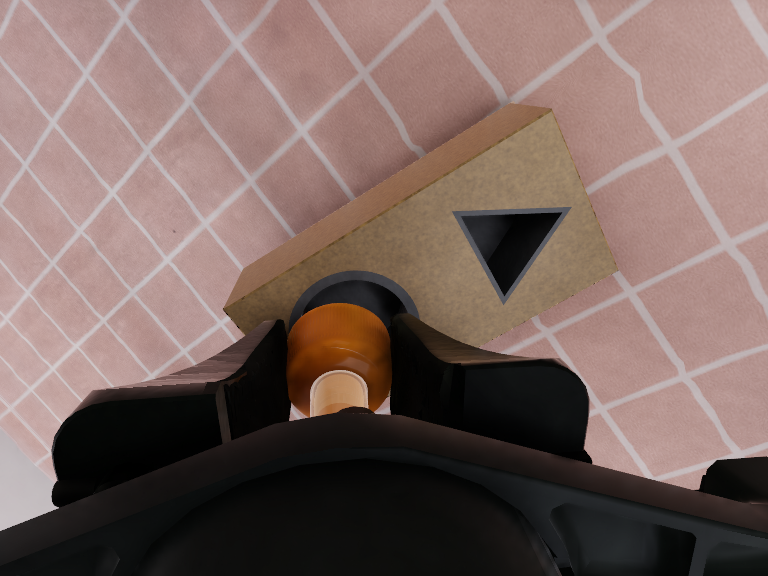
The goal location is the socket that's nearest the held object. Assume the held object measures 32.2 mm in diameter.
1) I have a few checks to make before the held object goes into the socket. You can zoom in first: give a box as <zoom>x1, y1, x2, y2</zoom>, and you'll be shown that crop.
<zoom>260, 200, 510, 450</zoom>
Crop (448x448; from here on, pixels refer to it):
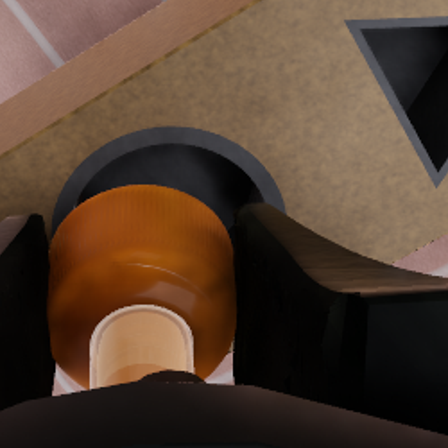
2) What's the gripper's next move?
Swing the held object's rear end 3.9 deg towards the camera, pivoting on its leading end. Move the held object 5.4 mm right. Then slide it straight in.
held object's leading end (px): (141, 261)
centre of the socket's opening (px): (170, 236)
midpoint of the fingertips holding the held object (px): (141, 272)
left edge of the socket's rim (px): (69, 240)
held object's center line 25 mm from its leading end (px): (140, 355)
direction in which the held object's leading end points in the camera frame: [-0.08, -0.46, 0.89]
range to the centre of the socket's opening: 16.0 cm
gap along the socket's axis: 9.3 mm
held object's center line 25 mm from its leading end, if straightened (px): (141, 346)
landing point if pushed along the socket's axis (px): (141, 236)
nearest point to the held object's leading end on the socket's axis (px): (172, 261)
